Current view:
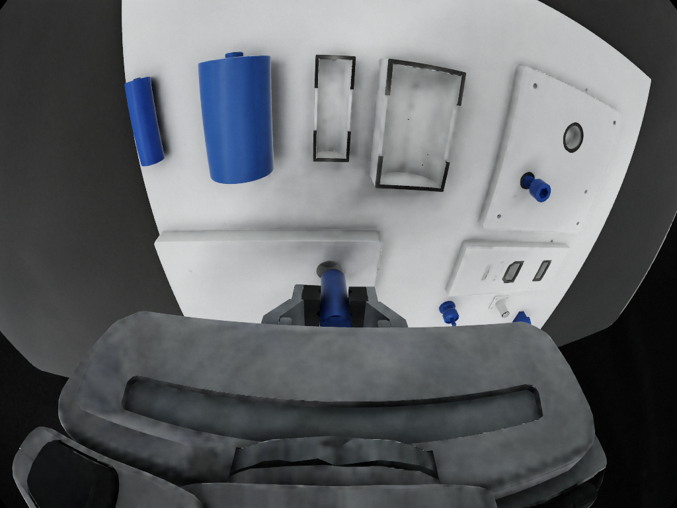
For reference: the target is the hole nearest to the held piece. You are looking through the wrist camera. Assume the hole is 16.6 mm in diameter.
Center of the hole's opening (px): (329, 271)
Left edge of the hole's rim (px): (316, 271)
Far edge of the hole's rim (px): (330, 280)
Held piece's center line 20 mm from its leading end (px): (334, 296)
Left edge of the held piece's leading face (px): (320, 280)
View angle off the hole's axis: 41 deg
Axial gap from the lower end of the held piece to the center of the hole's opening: 4 mm
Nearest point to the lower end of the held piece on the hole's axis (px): (329, 275)
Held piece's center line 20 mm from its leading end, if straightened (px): (334, 302)
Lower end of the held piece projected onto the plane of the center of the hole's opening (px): (332, 275)
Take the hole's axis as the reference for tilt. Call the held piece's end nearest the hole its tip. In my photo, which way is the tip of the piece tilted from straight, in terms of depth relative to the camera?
Away from the camera
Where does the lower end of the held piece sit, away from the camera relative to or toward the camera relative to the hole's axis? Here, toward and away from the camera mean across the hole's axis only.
Away
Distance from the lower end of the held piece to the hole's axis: 4 mm
